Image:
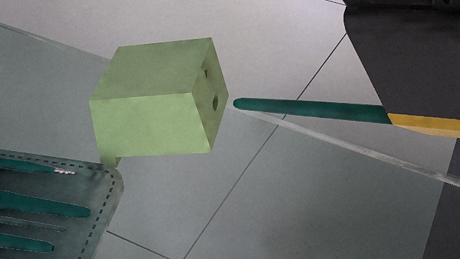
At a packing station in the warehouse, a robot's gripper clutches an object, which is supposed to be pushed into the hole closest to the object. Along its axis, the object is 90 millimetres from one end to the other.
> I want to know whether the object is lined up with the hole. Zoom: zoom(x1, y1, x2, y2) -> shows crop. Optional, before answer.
zoom(190, 30, 310, 150)
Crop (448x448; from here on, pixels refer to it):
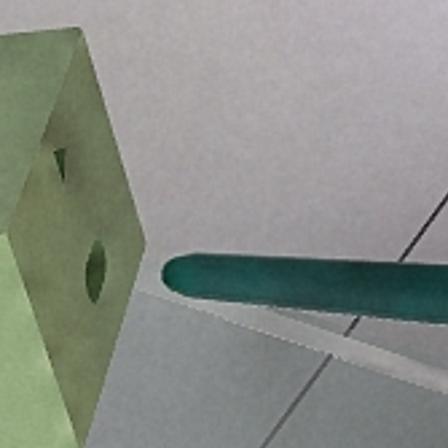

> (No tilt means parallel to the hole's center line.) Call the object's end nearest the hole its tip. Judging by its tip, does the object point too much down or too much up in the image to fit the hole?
up

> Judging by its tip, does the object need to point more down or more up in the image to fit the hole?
down

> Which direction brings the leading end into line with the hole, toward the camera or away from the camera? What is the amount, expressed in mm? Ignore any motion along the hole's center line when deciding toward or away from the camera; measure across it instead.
toward, 2 mm
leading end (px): (164, 272)
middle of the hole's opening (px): (95, 271)
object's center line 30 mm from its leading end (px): (446, 294)
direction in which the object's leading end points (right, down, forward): [-0.95, -0.08, 0.29]
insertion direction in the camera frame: [-0.95, 0.06, 0.30]
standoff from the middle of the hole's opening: 7 mm
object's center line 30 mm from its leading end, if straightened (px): (446, 252)
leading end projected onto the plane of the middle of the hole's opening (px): (101, 277)
